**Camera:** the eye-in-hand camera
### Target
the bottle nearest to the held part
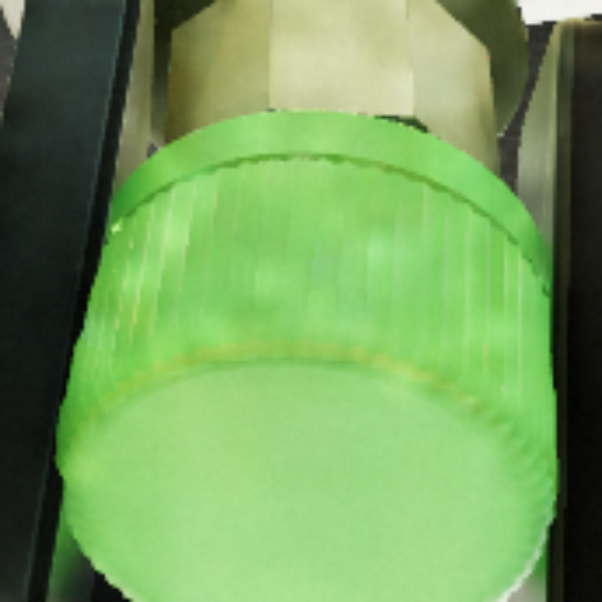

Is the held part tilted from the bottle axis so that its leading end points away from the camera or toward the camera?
Away
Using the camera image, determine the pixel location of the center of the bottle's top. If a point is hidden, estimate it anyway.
(325, 234)
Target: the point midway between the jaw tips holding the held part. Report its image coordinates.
(345, 46)
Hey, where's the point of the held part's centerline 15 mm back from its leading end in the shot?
(301, 502)
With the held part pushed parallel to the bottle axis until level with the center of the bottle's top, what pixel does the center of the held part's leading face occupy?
(321, 233)
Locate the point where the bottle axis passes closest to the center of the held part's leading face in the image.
(326, 279)
